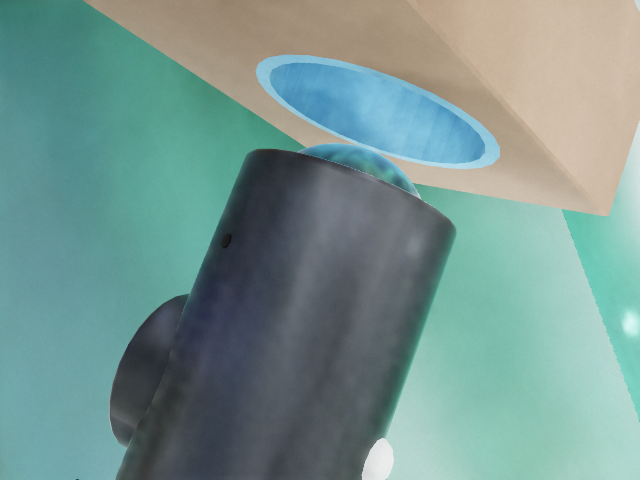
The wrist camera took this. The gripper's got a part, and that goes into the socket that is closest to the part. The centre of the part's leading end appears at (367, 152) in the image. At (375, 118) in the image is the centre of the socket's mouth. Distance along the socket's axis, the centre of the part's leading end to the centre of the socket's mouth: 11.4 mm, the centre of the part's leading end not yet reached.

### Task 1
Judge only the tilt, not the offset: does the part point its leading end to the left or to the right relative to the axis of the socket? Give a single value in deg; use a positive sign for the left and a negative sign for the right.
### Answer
-0.6
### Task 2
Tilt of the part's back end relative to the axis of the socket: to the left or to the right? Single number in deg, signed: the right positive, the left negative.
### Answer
-0.6
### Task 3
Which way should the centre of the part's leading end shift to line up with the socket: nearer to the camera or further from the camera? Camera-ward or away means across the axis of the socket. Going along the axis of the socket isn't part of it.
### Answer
further
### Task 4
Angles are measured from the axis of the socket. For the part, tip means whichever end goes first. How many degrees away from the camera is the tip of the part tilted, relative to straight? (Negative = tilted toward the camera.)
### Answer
1.7°
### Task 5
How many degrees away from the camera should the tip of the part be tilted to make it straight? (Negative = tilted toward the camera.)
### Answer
-1.7°
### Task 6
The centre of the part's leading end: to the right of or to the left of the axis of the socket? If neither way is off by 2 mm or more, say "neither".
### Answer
neither
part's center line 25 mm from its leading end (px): (327, 257)
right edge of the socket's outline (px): (482, 156)
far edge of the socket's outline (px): (365, 144)
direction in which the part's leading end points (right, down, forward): [0.35, -0.93, 0.13]
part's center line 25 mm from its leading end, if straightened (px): (328, 258)
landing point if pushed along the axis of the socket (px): (384, 106)
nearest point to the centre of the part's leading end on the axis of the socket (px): (359, 161)
